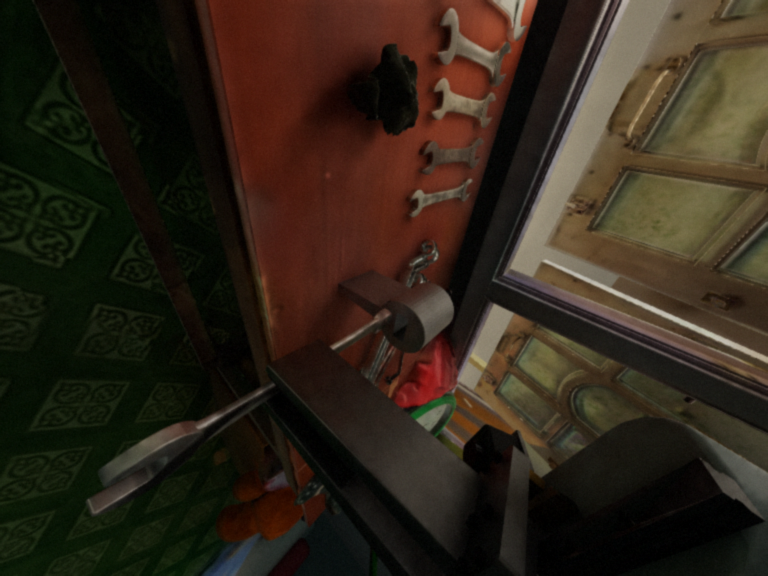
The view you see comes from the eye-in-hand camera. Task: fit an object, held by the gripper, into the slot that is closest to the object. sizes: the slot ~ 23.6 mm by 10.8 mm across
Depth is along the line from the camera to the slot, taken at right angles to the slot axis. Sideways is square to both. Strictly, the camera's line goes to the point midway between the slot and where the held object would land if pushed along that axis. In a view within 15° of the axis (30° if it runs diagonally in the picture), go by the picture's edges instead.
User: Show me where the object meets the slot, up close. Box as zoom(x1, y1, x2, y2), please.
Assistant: zoom(320, 250, 450, 380)
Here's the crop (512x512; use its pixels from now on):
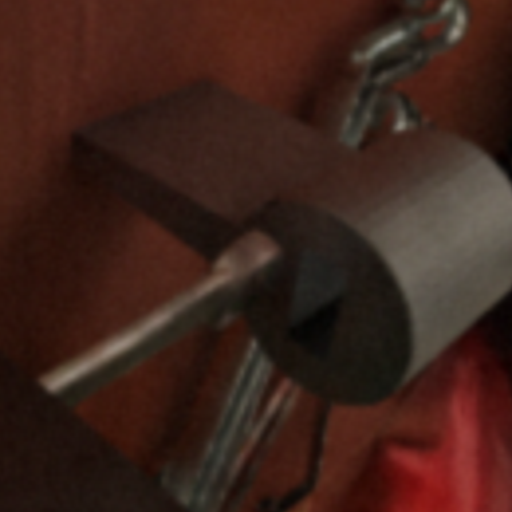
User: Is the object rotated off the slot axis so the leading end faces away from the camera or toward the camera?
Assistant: away
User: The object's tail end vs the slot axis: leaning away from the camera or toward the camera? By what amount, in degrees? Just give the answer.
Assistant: toward, 13°
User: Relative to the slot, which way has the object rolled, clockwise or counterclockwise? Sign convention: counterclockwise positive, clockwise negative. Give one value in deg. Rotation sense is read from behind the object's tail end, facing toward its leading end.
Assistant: -16
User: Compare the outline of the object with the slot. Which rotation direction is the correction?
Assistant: Counterclockwise
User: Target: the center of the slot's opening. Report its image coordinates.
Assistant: (315, 305)
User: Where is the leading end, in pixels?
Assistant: (263, 264)
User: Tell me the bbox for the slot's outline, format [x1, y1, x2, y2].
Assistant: [285, 245, 347, 363]
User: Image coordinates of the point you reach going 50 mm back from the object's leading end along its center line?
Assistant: (99, 366)
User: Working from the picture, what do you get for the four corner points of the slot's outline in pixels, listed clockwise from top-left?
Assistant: (303, 245), (347, 272), (326, 363), (285, 335)
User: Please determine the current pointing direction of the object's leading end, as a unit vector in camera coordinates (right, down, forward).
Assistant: [0.51, -0.21, 0.83]
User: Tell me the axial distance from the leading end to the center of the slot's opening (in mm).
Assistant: 6.3 mm
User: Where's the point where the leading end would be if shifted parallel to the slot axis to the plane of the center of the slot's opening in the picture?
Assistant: (283, 251)
